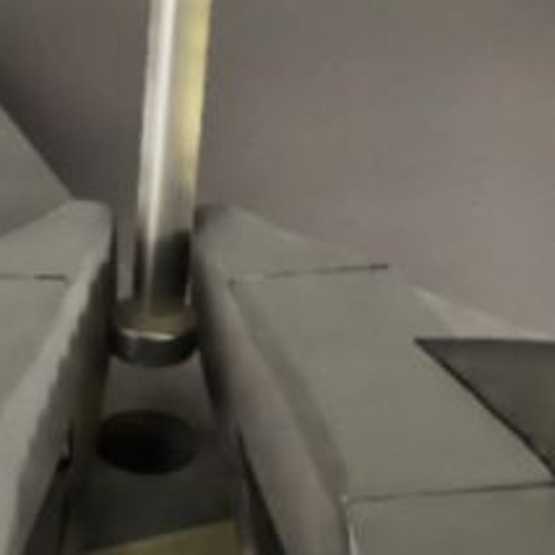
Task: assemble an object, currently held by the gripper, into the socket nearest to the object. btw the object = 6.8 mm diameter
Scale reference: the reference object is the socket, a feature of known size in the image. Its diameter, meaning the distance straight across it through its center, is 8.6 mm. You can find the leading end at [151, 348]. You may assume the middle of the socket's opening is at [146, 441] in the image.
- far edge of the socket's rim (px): [148, 409]
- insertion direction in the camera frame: [-0.08, 0.83, 0.56]
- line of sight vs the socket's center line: 53.9°
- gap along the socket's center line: 10 mm
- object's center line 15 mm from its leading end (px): [164, 162]
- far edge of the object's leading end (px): [152, 327]
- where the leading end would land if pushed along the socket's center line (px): [142, 461]
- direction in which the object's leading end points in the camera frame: [-0.08, 0.87, 0.48]
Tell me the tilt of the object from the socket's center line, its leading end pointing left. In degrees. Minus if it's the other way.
0.0
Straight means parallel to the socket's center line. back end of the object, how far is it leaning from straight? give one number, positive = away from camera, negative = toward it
+5.4°
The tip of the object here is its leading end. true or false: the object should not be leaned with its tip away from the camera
false
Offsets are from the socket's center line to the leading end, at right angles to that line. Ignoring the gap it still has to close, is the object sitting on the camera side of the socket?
Yes
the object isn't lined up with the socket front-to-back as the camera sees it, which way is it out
forward, toward the camera
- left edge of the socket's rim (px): [90, 437]
